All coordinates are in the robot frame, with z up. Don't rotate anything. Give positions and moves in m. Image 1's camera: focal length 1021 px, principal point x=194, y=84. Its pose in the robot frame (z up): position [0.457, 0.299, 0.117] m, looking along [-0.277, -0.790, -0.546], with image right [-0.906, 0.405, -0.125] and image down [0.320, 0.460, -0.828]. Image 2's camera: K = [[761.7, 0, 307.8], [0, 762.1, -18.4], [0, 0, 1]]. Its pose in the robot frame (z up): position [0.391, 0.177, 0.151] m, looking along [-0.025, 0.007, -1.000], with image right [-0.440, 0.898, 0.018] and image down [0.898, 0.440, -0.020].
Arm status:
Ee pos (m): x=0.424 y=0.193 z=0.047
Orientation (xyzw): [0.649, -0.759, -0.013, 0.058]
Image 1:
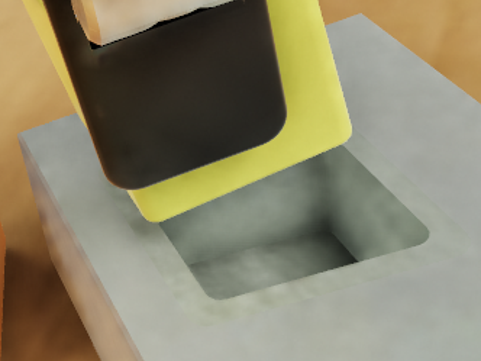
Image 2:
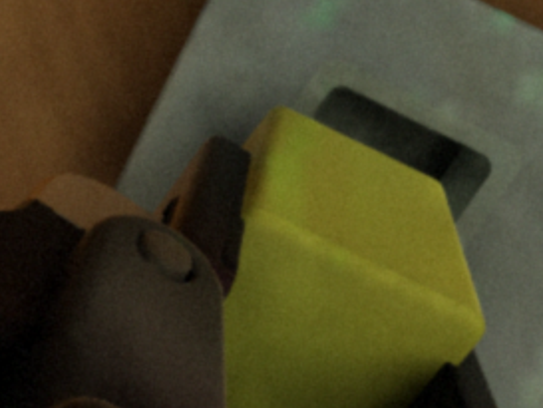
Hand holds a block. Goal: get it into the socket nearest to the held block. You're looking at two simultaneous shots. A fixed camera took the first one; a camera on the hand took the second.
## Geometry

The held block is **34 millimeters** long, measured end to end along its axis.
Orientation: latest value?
[0.649, -0.759, -0.013, 0.058]

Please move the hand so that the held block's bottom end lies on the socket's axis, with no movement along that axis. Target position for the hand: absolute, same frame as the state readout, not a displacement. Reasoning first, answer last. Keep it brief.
Now at x=0.424 y=0.193 z=0.047
Move by x=-0.004 y=0.009 z=0.000
x: 0.424 - 0.004 = 0.420
y: 0.193 + 0.009 = 0.202
z: 0.047 + 0.000 = 0.047
So: x=0.420 y=0.202 z=0.047
